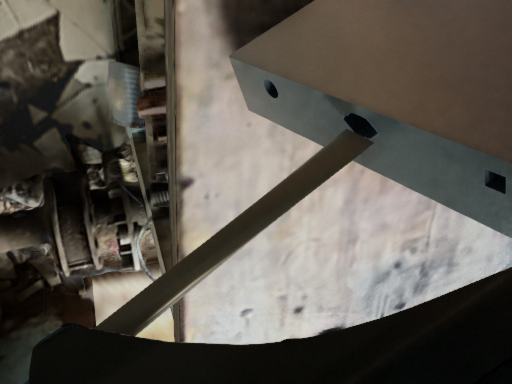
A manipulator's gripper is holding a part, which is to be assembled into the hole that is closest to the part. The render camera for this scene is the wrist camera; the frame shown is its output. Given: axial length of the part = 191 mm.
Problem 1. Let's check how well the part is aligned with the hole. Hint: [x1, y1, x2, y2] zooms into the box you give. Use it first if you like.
[270, 40, 450, 220]
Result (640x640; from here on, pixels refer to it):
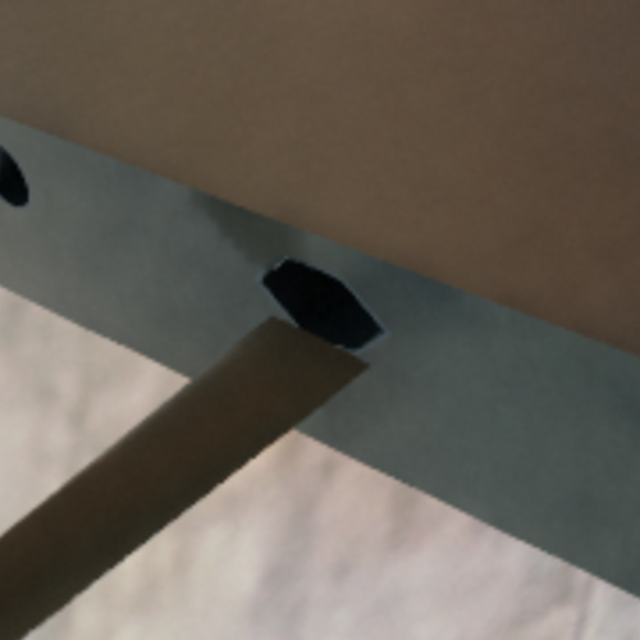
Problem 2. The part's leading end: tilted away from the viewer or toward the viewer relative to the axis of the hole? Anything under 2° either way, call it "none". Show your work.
Leading end at (319, 339)
30 mm back along its center line: (71, 539)
If it were straight, that would be at (75, 531)
The difference has a component of 9.8 px away from the viewer
At about 4.09 px/mm, that's 9.8 / 4.09 = 2.4 mm
Its back end leans asin(2.4 / 30) = 5° that way, so its leading end points toward the viewer
Answer: toward
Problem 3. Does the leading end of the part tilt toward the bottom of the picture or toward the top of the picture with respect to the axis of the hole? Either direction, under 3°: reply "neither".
neither
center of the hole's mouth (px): (320, 305)
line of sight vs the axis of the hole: 59°
